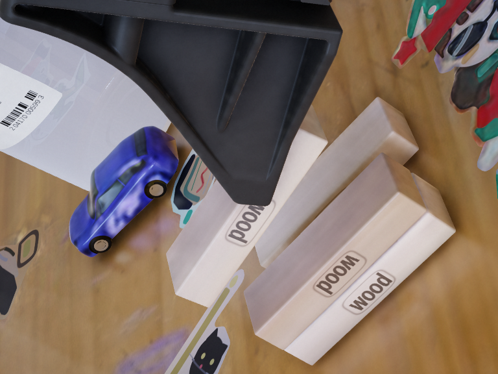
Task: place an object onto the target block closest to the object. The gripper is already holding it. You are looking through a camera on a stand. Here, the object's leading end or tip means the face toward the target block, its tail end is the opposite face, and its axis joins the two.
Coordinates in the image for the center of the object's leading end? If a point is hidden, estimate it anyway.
(261,207)
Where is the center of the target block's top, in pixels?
(317,243)
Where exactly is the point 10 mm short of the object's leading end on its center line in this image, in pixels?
(237,197)
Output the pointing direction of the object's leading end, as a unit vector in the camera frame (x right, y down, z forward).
[0.83, 0.36, 0.42]
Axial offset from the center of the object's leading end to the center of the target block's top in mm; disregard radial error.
27.0 mm
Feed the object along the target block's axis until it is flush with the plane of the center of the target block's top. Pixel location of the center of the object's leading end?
(317,242)
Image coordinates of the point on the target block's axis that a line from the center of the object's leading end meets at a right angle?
(260,208)
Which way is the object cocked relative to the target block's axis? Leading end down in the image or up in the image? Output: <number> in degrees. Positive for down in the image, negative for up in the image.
-7
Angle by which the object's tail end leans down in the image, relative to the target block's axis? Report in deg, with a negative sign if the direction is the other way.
7
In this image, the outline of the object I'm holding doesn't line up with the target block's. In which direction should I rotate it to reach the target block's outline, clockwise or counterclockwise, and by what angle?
Clockwise, 2°.
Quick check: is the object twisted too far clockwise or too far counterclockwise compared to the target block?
counterclockwise
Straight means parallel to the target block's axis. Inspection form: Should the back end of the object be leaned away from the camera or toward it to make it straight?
The back end should be leaned 4° toward the camera.
